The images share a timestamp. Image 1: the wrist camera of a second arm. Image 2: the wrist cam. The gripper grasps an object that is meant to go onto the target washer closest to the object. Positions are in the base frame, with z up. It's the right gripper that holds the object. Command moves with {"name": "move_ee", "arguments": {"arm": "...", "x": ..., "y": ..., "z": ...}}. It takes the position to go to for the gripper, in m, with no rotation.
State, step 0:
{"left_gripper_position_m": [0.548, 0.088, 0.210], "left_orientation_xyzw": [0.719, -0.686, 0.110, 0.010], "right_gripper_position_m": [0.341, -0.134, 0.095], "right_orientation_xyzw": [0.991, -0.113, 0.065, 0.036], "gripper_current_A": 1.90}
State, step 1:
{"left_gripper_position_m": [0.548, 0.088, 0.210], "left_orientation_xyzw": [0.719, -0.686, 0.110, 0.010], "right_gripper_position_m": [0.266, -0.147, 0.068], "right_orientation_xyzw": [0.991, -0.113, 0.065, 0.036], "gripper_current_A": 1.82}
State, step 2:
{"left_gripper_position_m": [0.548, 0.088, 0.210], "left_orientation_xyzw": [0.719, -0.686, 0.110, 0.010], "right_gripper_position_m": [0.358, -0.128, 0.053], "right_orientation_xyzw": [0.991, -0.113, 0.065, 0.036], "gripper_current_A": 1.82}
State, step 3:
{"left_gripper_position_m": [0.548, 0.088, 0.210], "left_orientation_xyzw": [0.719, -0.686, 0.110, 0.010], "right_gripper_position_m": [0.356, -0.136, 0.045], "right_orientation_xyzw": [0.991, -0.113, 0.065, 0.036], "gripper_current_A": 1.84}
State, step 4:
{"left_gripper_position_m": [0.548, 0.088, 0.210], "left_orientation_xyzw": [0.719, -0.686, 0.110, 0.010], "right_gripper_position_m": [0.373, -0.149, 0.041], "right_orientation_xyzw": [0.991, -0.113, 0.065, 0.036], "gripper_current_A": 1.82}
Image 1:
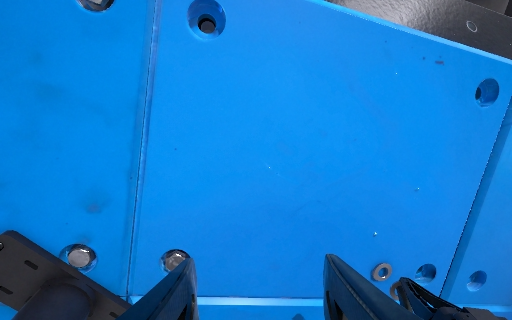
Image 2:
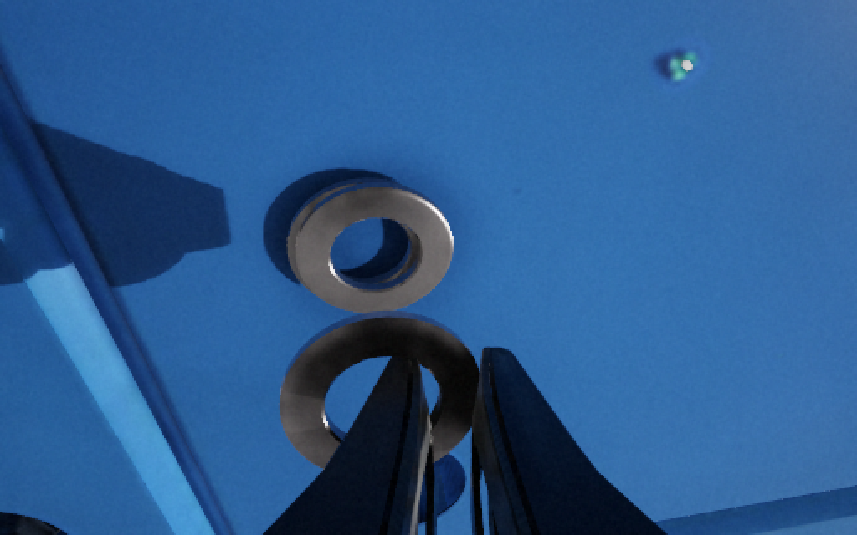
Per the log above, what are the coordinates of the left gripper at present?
[0.548, 0.088, 0.210]
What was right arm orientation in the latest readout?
[0.991, -0.113, 0.065, 0.036]
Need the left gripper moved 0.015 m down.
{"name": "move_ee", "arguments": {"arm": "left", "x": 0.548, "y": 0.088, "z": 0.195}}
